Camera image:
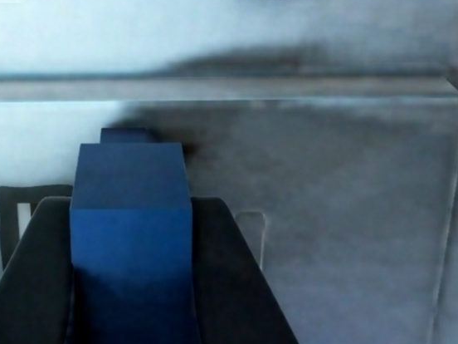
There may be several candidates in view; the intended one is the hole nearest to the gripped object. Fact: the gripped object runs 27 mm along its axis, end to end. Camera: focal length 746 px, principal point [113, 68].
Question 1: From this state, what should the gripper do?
Swing the gripped object's rear end 3.8° away from the camera, pivoting on its leading end. Move the gripped object 10 mm left and 14 mm away from the camera. Then push it straight in.
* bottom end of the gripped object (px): [131, 185]
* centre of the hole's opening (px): [56, 260]
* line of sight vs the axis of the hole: 35.5°
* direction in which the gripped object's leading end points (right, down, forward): [0.02, -0.29, 0.96]
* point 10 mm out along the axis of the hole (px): [49, 306]
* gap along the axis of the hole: 1 mm
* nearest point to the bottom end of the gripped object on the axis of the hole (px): [55, 265]
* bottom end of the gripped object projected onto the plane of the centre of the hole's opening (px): [131, 180]
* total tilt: 3.8°
